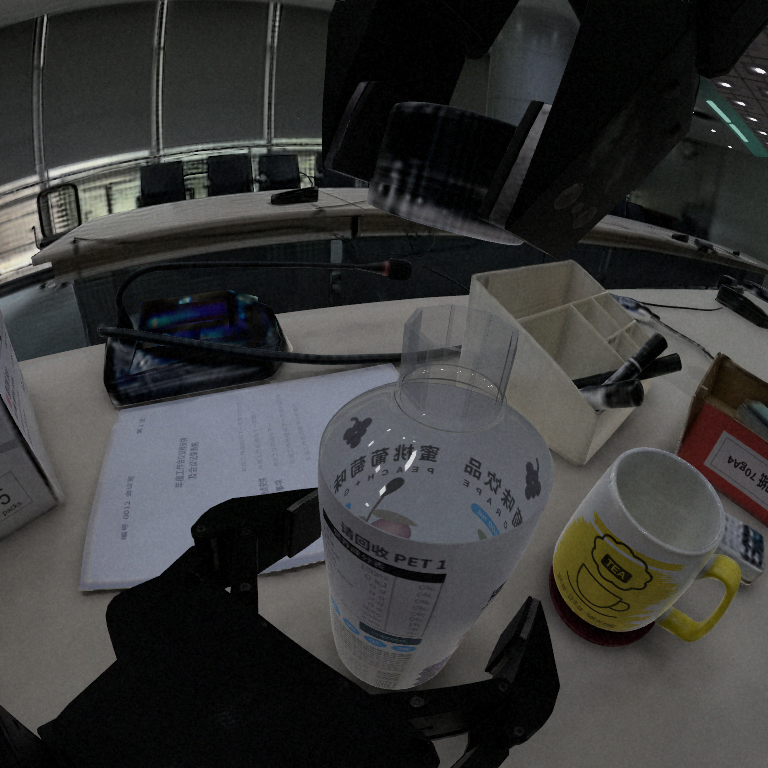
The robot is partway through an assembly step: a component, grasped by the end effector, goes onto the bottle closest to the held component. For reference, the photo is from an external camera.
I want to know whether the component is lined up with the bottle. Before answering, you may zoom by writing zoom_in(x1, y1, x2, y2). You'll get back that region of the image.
zoom_in(210, 0, 630, 420)
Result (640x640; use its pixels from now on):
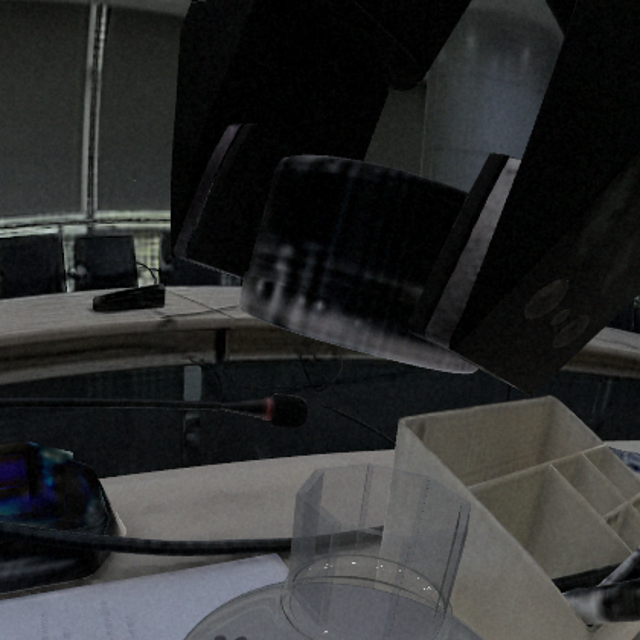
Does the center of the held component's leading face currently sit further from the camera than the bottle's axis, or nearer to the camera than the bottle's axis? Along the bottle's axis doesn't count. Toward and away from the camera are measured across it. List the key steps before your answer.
Bottom at (359, 332), bottle at (386, 497)
Gap along the axis ≈ 23.3 mm
Pushed straight on, it lands at (340, 494)
Its miss has a component of 4.2 px nearer to the camera
Scale that way ≈ 2.78 px/mm
Offset = 4.2 / 2.78 = 1.5 mm
Final answer: Nearer
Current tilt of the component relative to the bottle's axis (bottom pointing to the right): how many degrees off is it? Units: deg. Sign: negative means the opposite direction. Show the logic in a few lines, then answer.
Bottom at (359, 332)
20 mm back along its center line: (398, 187)
If it were straight, that would be at (374, 182)
The difference has a component of 23.6 px to the right
At about 8.16 px/mm, that's 23.6 / 8.16 = 2.9 mm
Its top leans asin(2.9 / 20) = 8° that way, so its bottom points to the left
Final answer: -8
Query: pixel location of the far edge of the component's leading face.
(365, 321)
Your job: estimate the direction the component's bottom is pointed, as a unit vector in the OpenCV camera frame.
[-0.21, 0.81, 0.55]
